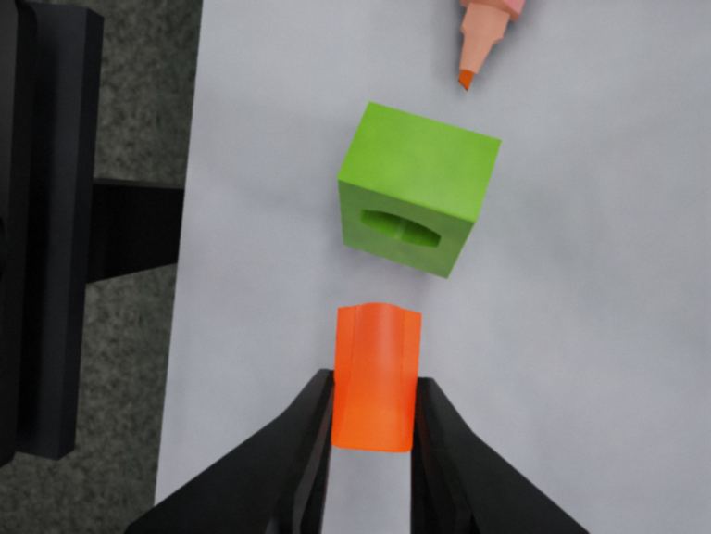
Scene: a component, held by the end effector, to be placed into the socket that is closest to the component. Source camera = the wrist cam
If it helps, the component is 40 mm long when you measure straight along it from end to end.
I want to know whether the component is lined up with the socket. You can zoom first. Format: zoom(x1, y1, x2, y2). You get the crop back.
zoom(170, 144, 560, 534)
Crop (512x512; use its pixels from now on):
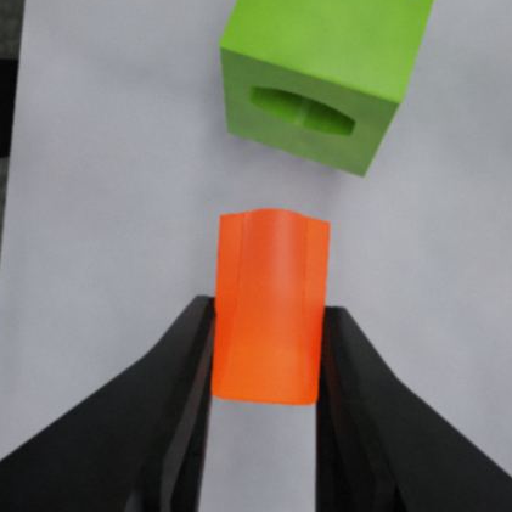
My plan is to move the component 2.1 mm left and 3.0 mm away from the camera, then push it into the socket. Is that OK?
Not yet. Tilt the component's tail end 16 degrees left and 15 degrees toward the camera, pivoting on its leading end. Then make that move, and push it straight in.
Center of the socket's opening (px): (301, 111)
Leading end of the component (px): (275, 208)
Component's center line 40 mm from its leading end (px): (263, 394)
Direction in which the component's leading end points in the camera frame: [0.07, -1.00, 0.07]
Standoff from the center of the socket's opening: 25.4 mm
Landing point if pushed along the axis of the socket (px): (311, 109)
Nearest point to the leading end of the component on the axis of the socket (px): (265, 208)
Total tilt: 22 degrees
